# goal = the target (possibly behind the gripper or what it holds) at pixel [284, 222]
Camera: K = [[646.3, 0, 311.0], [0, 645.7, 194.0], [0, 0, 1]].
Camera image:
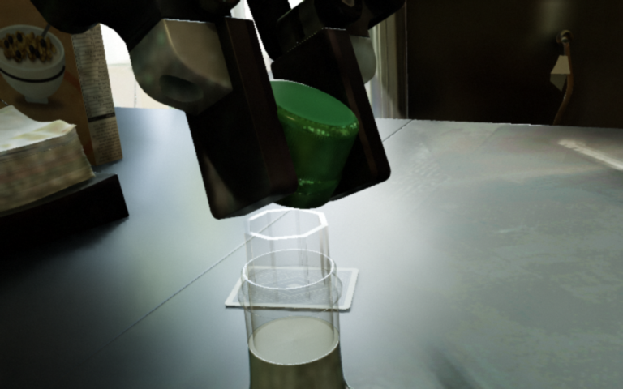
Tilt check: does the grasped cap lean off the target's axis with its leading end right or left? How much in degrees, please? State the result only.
left, 22.6°
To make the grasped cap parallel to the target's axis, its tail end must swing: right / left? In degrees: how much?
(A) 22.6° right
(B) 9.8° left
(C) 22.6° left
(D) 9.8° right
C
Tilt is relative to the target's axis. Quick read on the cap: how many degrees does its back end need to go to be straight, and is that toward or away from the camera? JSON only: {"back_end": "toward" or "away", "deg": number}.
{"back_end": "away", "deg": 11.0}
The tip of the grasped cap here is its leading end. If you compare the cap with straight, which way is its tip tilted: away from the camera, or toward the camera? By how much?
Away from the camera, 11.0 degrees
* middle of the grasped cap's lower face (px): (279, 178)
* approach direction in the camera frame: [0.06, 0.94, 0.33]
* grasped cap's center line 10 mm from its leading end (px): (293, 141)
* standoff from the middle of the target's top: 11 mm
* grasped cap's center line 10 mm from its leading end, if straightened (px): (276, 136)
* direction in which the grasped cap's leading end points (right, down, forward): [-0.34, 0.83, 0.44]
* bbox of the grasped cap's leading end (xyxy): [226, 150, 330, 210]
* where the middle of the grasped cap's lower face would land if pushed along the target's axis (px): (283, 222)
